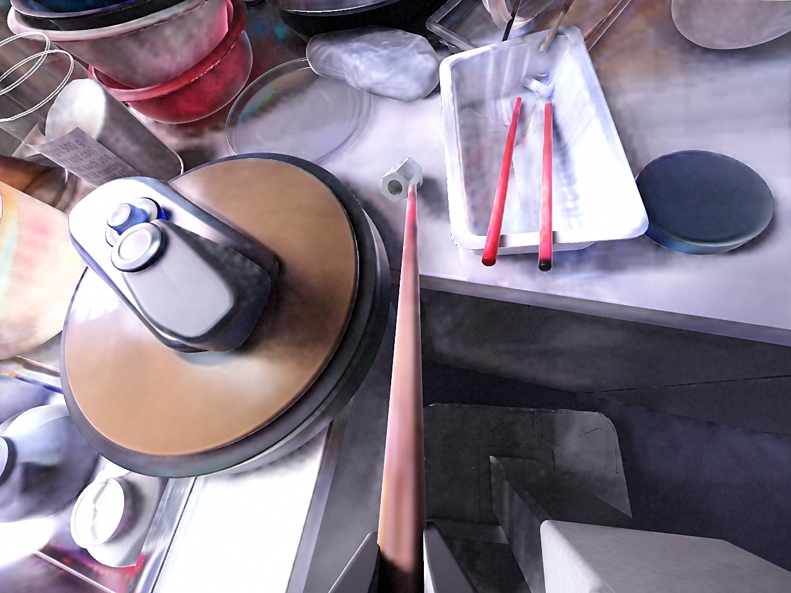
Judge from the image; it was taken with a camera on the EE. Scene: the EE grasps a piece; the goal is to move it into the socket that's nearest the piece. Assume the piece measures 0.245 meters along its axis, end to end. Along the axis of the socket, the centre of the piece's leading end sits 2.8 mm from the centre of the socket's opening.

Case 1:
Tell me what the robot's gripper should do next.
Swing the piece's tail end 12 deg left, pivoting on its leading end. Move the piece 16 mm left and 3 mm toward the bottom of the picture. Then guide it straight in.
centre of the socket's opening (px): (394, 187)
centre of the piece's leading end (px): (412, 186)
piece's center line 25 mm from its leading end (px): (412, 198)
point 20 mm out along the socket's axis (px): (387, 195)
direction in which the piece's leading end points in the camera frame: [0.05, -0.62, 0.78]
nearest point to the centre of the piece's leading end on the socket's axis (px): (393, 188)
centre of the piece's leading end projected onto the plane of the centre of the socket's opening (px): (413, 185)
